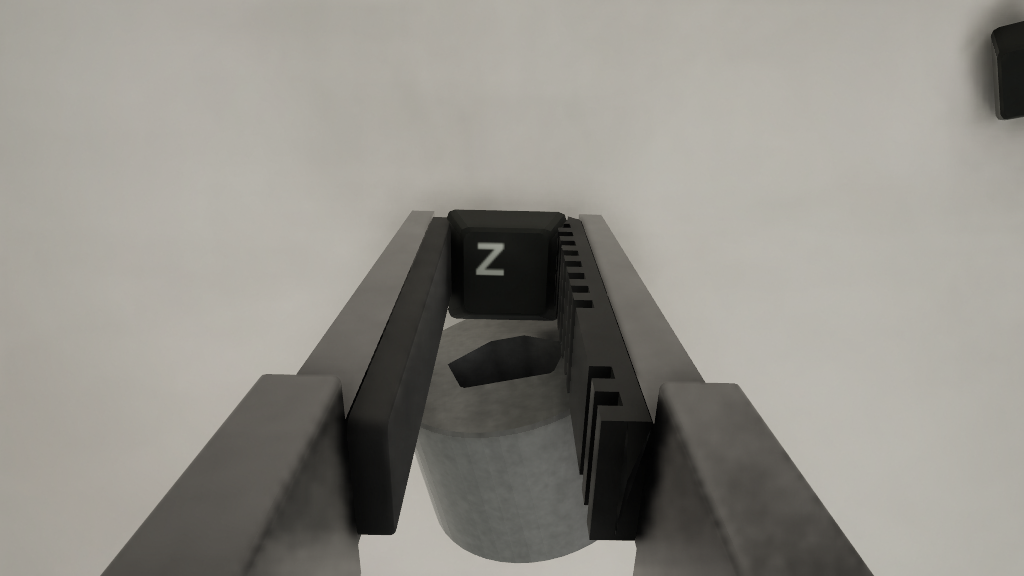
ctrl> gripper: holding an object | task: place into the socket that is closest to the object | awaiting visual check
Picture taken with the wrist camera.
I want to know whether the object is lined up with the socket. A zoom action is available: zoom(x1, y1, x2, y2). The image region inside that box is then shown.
zoom(380, 190, 630, 440)
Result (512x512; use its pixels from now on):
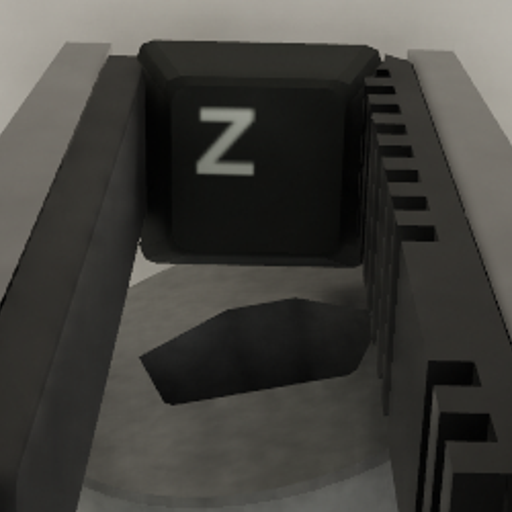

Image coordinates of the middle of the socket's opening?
(260, 344)

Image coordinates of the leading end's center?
(254, 272)

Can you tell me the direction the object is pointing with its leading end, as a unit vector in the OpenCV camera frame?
[-0.02, 0.92, 0.39]

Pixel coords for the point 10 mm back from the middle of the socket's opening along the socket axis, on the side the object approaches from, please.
(232, 228)

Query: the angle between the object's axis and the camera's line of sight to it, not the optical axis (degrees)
64°

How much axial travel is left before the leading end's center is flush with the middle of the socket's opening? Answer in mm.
3 mm

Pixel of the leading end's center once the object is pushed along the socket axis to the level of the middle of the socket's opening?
(262, 302)

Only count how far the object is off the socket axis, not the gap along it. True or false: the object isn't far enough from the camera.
False

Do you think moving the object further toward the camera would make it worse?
No

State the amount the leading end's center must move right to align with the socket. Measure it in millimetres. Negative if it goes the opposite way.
-1

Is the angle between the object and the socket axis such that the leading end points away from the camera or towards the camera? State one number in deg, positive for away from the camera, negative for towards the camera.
-1

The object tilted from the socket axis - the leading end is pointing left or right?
left

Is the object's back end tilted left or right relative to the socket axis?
right

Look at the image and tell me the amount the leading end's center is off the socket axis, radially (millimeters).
6 mm
